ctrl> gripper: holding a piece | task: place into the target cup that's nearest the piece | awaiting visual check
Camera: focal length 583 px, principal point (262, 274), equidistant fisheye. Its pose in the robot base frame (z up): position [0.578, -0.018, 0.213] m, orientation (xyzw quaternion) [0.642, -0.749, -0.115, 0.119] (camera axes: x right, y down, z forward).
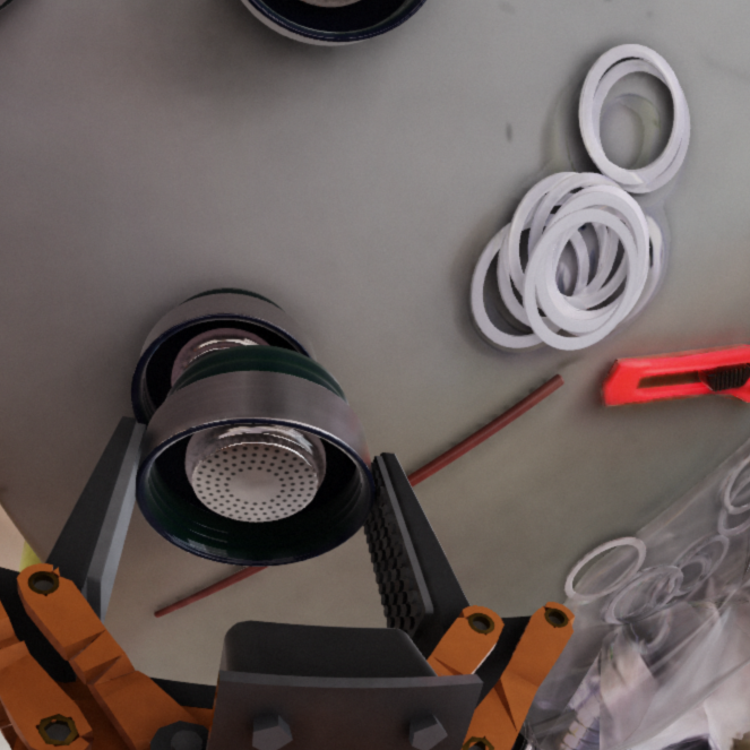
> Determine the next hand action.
Swing the piece's rear end 2.2° right and 10.6° closer to the camera, pivoting on its leading end. Shift the piece 10.3 mm left and 3.2 mm farther from the camera. Then guide it straight in.
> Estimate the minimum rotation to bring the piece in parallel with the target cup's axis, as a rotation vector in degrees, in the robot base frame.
[4, 10, 0]
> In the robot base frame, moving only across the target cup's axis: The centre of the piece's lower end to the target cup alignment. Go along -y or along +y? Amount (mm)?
10.6 mm +y
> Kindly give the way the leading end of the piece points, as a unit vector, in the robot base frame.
[0.17, -0.07, -0.98]
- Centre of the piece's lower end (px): (256, 416)
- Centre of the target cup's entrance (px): (226, 402)
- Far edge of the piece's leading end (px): (256, 474)
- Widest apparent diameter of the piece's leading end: 180 px
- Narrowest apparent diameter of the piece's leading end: 130 px
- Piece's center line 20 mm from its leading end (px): (255, 461)
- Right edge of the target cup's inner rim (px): (318, 402)
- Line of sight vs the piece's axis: 43.4°
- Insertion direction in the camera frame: [-0.03, -0.32, 0.95]
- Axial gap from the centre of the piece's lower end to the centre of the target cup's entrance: 13.7 mm
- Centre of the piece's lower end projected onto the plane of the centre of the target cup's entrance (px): (256, 395)
